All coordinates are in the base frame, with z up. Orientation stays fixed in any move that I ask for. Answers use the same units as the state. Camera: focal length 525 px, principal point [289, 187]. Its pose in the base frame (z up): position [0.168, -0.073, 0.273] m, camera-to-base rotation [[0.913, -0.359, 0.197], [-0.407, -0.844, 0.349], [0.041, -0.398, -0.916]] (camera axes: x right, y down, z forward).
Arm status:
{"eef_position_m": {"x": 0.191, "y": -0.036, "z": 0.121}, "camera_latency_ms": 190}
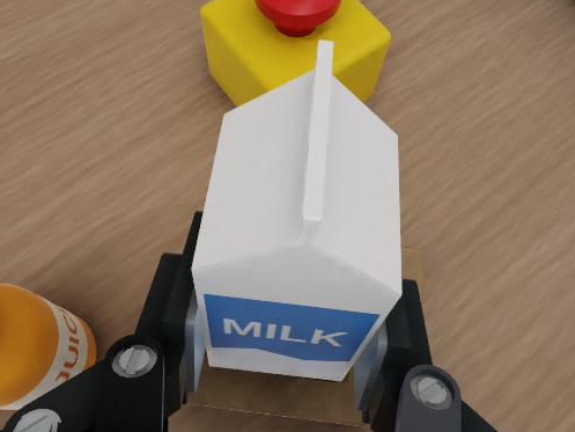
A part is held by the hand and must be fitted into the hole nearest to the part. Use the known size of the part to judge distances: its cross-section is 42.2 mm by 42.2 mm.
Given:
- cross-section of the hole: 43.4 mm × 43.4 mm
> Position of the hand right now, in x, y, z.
{"x": 0.191, "y": -0.036, "z": 0.121}

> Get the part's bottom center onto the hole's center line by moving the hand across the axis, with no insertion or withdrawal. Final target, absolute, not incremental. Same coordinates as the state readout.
{"x": 0.196, "y": -0.036, "z": 0.121}

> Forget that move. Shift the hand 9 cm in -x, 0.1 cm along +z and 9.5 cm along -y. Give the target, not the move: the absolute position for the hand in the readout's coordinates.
{"x": 0.101, "y": -0.131, "z": 0.122}
